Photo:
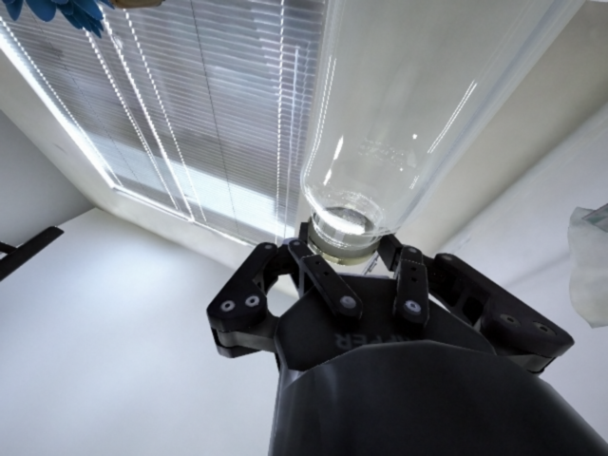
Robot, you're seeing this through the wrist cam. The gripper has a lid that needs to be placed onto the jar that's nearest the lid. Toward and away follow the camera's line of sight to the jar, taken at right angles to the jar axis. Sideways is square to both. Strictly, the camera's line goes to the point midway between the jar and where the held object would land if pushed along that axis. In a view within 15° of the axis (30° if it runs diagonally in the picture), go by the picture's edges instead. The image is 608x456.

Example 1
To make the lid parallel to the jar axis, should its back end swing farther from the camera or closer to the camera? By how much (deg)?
0.2° farther

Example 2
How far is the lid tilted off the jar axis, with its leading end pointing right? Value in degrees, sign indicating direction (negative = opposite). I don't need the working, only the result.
-3.8

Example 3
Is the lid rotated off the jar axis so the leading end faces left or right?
Left

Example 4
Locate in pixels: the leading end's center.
[342, 229]

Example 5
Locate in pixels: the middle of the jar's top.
[344, 224]

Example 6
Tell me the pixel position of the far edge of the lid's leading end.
[351, 208]

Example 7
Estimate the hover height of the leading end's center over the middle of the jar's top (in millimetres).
6.1

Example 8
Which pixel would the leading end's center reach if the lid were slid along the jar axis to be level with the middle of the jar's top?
[344, 224]
